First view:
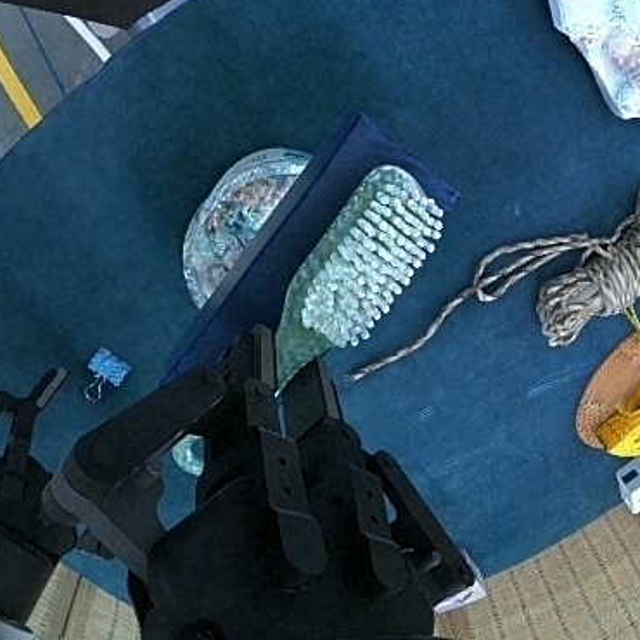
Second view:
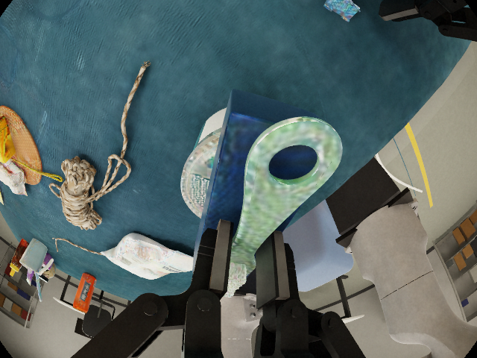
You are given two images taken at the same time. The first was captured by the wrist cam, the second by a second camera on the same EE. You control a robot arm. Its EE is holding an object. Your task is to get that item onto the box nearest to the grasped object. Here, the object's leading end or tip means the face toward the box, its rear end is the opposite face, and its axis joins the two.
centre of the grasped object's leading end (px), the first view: x=290, y=346
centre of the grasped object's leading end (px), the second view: x=240, y=244
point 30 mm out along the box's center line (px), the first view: x=298, y=346
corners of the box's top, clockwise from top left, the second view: x=229, y=109, x=343, y=143, x=246, y=279, x=192, y=274
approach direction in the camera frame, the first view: [-0.03, -0.31, 0.95]
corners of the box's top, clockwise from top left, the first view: x=361, y=113, x=464, y=195, x=247, y=442, x=154, y=393
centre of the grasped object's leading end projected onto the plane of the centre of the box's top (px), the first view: x=290, y=328
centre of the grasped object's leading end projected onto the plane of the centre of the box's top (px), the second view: x=240, y=225
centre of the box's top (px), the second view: x=242, y=235
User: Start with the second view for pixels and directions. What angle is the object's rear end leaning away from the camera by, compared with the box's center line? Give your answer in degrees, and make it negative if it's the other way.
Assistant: 5
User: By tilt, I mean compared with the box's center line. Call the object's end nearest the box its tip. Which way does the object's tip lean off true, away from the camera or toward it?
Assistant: Toward
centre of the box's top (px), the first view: x=296, y=307
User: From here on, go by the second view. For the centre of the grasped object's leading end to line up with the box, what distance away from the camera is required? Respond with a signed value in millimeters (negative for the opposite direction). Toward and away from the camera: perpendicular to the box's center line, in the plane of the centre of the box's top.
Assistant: 11
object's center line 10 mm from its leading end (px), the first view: x=293, y=358
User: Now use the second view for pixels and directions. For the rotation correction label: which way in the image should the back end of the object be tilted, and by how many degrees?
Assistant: Right, 3°
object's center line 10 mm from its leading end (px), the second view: x=240, y=261
